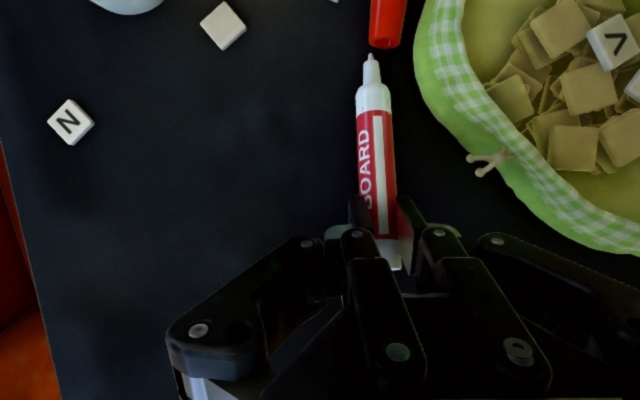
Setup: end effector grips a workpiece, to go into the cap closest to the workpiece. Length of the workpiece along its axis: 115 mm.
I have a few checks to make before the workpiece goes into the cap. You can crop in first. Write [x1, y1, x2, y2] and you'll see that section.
[320, 20, 420, 120]
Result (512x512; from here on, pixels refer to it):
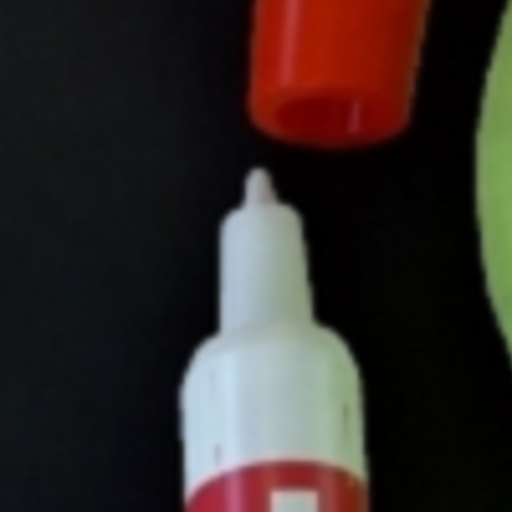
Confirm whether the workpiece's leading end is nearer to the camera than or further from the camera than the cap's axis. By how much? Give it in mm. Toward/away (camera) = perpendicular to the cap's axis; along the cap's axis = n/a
4 mm further
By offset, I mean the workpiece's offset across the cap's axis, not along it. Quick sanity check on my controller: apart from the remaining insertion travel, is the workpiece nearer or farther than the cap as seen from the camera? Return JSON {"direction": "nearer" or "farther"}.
{"direction": "farther"}
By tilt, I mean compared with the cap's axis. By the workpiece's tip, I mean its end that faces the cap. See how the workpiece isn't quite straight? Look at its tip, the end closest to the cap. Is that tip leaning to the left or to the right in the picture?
Left
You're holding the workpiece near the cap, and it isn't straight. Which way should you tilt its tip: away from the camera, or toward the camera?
toward
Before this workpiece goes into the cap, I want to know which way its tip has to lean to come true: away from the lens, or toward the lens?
Toward the lens
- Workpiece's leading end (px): [258, 173]
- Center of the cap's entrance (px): [327, 117]
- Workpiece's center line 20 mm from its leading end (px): [267, 342]
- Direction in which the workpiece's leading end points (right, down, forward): [-0.01, -0.97, 0.24]
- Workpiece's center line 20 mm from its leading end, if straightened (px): [236, 364]
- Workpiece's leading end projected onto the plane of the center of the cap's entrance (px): [263, 129]
